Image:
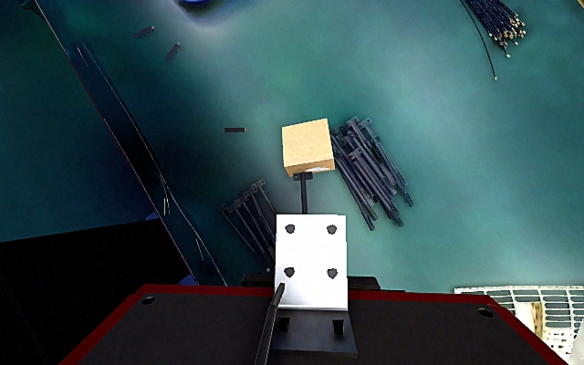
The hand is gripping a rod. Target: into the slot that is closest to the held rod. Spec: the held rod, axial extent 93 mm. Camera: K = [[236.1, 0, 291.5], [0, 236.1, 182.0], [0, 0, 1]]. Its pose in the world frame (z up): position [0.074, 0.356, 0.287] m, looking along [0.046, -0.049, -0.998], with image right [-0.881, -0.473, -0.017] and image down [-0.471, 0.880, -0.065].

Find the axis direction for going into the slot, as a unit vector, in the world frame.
[0.49, -0.77, -0.41]

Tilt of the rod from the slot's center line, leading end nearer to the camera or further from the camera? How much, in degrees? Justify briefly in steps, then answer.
If it were straight, the rod would be seen about 60° from end-on
It's seen about 59° from end-on
Its back end leans 60 - 59 = 1° nearer to the camera, so its leading end points further from the camera
Answer: Further, 1°

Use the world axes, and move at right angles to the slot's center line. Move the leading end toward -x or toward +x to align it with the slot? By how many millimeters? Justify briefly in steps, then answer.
Move to the right ≈ 14.1 mm, along [-0.83, -0.56, 0.07]
Move further from the camera ≈ 2.6 mm, along [-0.28, 0.30, -0.91]
x: 14.1 × -0.83 + 2.6 × -0.28 = -12.4 mm
Answer: -x, 12.4 mm

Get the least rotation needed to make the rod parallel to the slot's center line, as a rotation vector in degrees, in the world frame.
[-1, -1, 2]

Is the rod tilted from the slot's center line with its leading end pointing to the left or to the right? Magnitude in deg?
Right, 2°

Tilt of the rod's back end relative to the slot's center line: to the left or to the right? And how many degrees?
Left, 2°

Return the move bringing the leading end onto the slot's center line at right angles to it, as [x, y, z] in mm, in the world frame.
[-12.4, -7.1, -1.4]

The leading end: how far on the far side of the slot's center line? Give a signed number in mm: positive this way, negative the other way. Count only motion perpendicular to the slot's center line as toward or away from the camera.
-2.6

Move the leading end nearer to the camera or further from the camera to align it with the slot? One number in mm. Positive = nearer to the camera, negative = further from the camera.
-2.6
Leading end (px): x=302, y=172
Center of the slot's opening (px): x=317, y=169
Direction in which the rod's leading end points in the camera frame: [-0.02, -0.88, 0.48]
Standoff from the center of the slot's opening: 3.4 mm
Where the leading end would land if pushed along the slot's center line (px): x=302, y=169
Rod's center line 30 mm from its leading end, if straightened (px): x=305, y=202
